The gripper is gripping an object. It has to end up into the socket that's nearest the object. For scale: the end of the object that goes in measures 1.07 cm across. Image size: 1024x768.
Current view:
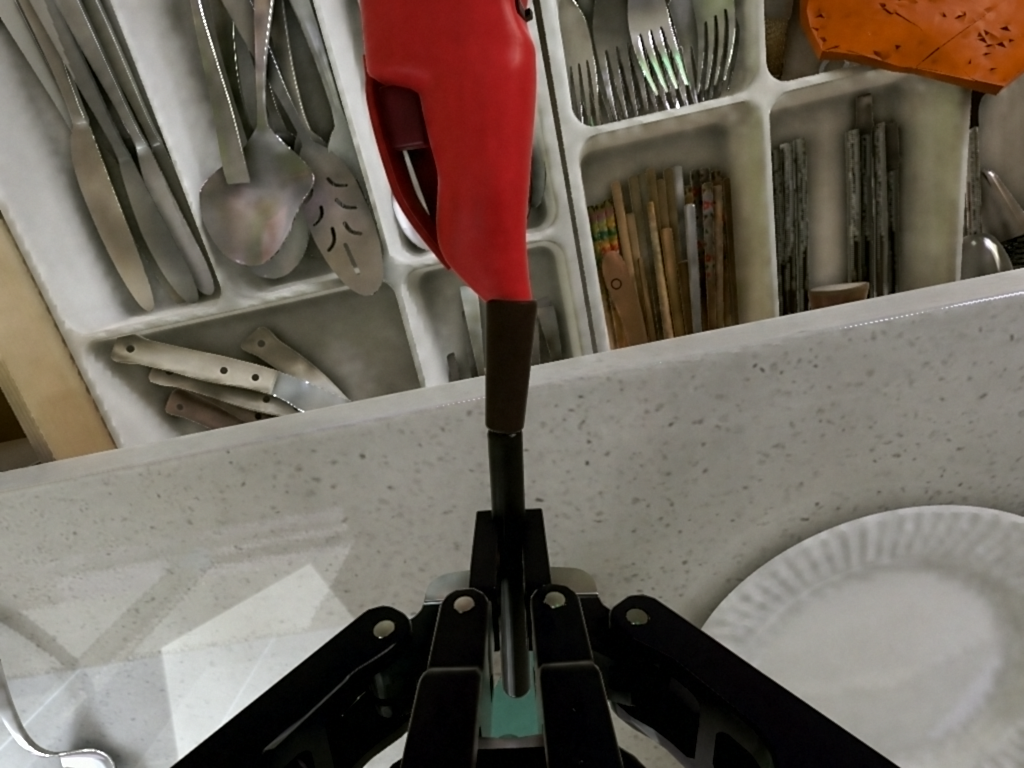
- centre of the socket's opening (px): (508, 751)
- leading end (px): (516, 687)
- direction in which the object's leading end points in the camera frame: [0.04, 0.95, 0.31]
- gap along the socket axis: 31.6 mm
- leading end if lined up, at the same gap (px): (505, 688)
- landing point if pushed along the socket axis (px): (519, 750)
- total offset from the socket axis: 4.1 mm
